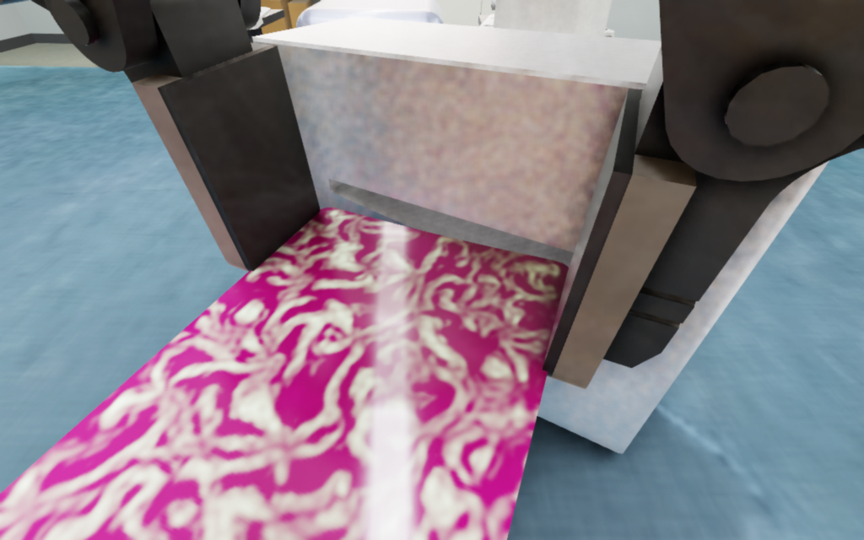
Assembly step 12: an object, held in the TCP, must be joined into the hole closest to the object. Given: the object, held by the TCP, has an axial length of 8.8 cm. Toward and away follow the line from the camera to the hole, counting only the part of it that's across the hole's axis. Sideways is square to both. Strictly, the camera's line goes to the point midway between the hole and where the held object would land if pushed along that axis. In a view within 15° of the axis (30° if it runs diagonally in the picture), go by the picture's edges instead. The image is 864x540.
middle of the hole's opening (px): (442, 226)
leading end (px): (435, 233)
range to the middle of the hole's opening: 8.4 cm
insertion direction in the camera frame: [0.48, -0.57, 0.67]
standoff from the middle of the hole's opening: 3.3 mm
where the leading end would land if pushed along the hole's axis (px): (442, 225)
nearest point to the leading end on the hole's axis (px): (435, 233)

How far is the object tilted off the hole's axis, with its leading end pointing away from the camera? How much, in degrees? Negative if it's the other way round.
0
